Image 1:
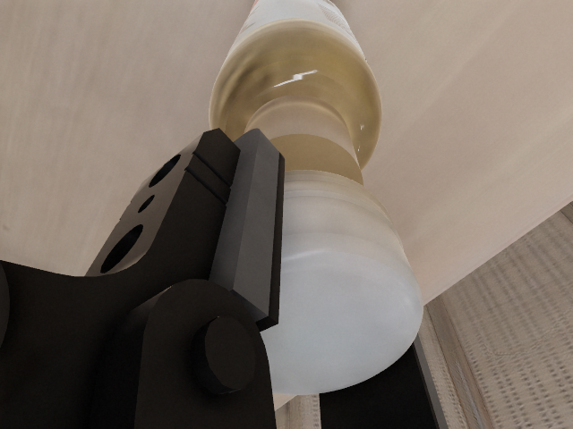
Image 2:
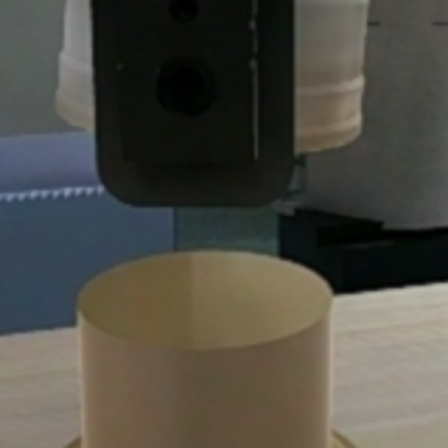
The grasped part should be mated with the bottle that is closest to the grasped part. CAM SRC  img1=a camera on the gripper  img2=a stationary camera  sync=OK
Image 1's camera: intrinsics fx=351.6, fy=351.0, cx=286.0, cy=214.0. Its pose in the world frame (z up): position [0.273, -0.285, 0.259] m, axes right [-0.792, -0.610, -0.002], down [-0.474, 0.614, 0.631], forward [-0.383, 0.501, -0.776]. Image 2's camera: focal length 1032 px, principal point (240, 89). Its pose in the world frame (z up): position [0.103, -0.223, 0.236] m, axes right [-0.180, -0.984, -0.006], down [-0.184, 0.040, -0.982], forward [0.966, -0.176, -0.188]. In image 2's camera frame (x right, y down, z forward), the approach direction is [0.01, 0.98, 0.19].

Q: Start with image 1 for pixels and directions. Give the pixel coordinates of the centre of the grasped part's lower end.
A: (298, 254)

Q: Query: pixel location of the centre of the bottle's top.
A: (298, 193)

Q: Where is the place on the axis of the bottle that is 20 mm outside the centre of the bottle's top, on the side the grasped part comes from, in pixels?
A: (300, 244)

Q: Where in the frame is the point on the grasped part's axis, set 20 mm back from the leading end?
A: (308, 334)

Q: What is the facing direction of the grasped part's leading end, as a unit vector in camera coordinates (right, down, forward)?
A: [-0.06, -0.58, 0.82]

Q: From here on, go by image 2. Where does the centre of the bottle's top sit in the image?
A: (205, 294)

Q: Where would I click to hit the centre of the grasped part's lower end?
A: (208, 116)

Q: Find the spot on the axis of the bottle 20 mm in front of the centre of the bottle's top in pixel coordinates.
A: (203, 153)

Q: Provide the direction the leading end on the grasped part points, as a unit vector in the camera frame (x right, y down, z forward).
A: [-0.08, 0.98, 0.18]

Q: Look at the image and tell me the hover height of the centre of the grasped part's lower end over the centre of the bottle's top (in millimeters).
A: 25 mm

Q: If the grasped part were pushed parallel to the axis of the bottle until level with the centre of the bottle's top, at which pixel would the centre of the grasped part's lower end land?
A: (210, 289)

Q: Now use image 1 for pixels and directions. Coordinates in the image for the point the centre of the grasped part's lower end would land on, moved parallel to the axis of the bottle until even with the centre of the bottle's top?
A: (296, 188)

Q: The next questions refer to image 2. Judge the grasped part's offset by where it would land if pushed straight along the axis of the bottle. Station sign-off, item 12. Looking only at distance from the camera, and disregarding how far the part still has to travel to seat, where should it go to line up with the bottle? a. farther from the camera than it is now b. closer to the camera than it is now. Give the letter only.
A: b

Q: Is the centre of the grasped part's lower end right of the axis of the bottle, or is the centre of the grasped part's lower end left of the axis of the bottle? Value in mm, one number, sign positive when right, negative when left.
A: +1

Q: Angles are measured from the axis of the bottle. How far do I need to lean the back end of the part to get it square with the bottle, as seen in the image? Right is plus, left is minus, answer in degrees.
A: -5°

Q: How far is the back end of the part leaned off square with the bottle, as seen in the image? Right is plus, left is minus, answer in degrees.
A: 5°
